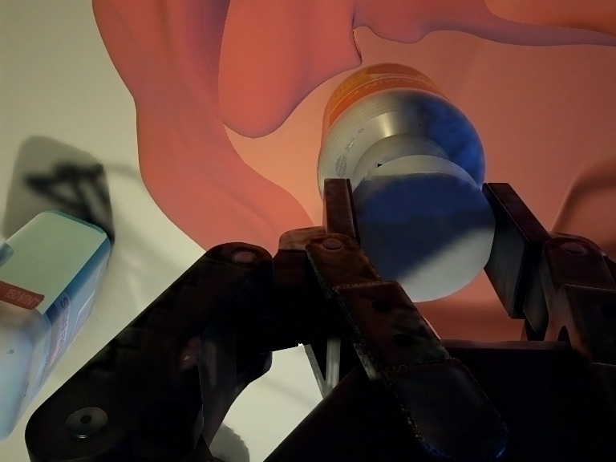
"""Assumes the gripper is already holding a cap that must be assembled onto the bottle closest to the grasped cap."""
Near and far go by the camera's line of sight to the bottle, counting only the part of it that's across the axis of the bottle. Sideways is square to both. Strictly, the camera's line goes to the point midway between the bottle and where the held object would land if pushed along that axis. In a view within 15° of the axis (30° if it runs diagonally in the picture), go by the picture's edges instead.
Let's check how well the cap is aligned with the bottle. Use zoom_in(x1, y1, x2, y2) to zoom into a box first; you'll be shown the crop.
zoom_in(290, 110, 510, 330)
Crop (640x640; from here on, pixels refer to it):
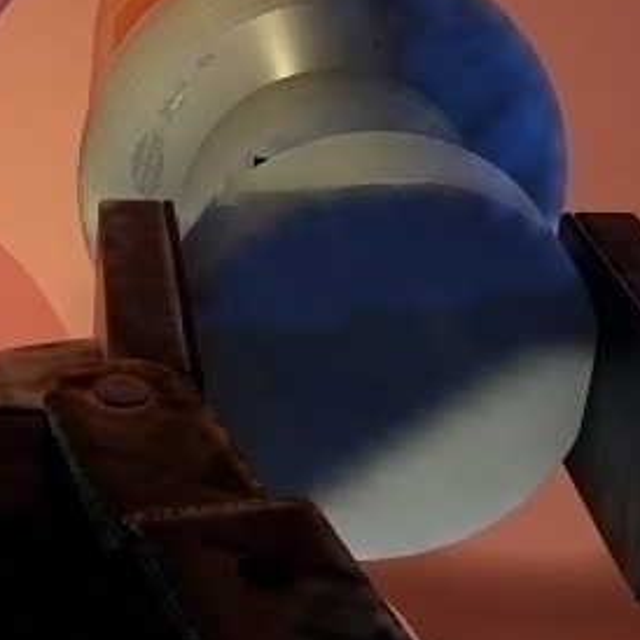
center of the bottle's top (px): (344, 264)
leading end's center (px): (360, 323)
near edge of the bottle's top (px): (298, 125)
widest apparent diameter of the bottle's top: 309 px
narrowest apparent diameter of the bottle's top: 279 px
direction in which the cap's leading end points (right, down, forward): [-0.01, -0.47, 0.88]
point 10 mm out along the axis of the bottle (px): (357, 300)
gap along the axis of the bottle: 11 mm
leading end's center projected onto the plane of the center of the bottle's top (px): (346, 281)
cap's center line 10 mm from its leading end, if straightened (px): (374, 365)
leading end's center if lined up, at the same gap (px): (358, 304)
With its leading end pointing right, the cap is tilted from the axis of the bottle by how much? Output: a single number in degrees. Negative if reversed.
-1
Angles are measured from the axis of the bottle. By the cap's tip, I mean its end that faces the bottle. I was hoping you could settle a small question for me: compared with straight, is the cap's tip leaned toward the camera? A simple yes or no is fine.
Yes
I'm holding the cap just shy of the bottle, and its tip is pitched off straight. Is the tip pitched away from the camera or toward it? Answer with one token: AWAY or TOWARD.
TOWARD
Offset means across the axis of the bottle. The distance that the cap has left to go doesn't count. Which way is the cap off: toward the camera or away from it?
Away from the camera, 2 mm.
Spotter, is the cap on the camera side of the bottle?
No
